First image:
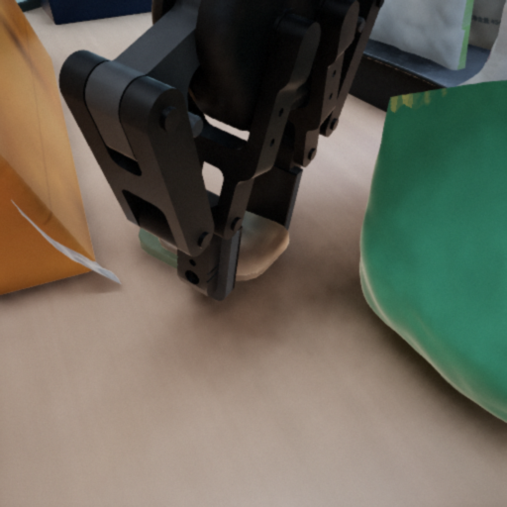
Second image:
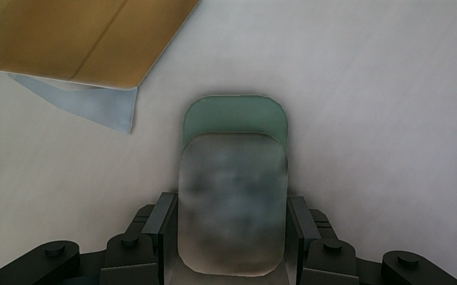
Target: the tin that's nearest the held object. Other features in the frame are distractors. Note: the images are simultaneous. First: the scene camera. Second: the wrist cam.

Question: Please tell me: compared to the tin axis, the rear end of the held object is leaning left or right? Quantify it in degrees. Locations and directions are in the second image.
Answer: Left, 1°

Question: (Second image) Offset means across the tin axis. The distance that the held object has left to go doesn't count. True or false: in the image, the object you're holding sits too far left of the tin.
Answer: True

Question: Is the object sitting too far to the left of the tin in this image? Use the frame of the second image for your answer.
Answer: Yes

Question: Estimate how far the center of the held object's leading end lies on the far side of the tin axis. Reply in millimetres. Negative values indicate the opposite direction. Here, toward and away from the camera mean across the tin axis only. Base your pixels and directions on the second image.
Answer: 12.7

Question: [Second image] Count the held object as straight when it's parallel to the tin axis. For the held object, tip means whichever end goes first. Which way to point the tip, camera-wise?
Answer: Toward the camera.

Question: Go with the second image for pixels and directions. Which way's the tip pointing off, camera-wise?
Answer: Away from the camera.

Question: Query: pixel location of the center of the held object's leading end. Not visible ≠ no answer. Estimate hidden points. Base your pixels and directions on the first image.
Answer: (223, 239)

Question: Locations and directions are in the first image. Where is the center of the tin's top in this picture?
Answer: (200, 235)

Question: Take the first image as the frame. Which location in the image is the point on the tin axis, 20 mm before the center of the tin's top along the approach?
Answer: (199, 199)

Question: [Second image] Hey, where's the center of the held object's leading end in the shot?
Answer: (231, 203)

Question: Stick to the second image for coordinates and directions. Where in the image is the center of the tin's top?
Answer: (233, 166)

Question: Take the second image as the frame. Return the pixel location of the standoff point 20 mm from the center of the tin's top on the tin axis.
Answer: (234, 180)

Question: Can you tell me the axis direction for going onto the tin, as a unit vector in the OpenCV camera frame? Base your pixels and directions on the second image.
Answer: [0.01, -0.17, 0.99]

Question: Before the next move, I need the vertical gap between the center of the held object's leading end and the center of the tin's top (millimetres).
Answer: 4.1 mm

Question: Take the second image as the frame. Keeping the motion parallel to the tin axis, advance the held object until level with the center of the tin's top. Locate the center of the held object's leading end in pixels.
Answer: (231, 199)

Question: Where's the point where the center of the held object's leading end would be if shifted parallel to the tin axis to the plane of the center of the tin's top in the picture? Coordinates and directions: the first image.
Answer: (223, 246)
